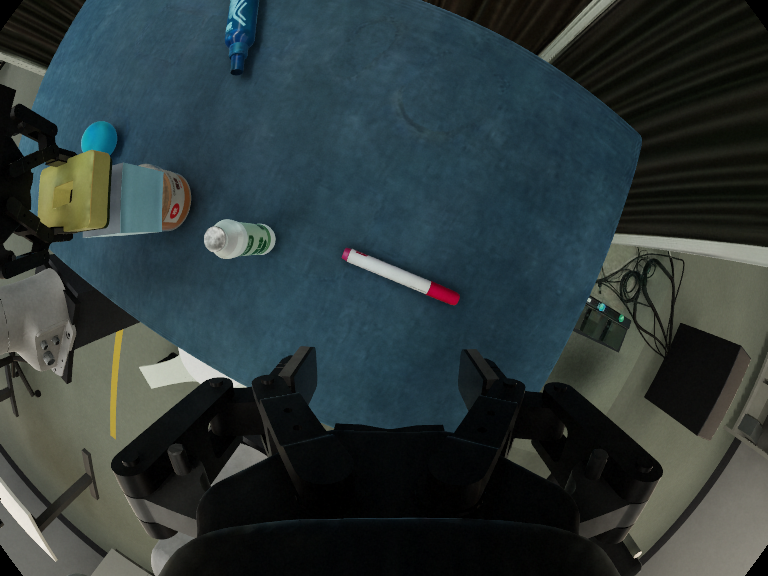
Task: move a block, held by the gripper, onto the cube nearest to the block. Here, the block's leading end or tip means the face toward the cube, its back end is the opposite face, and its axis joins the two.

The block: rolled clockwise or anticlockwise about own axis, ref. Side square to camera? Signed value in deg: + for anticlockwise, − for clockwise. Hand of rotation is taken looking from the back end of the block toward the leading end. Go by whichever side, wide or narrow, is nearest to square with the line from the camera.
9
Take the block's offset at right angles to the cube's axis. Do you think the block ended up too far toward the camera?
No
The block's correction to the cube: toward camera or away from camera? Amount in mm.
Toward camera, 16.2 mm.
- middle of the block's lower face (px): [80, 198]
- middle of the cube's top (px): [100, 201]
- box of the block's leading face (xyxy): [55, 155, 114, 235]
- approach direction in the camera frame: [0.01, -0.16, 0.99]
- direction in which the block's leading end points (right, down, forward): [0.01, -0.16, 0.99]
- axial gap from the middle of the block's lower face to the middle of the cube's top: 17.0 mm
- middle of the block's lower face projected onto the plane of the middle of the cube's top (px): [92, 199]
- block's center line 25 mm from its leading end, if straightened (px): [62, 197]
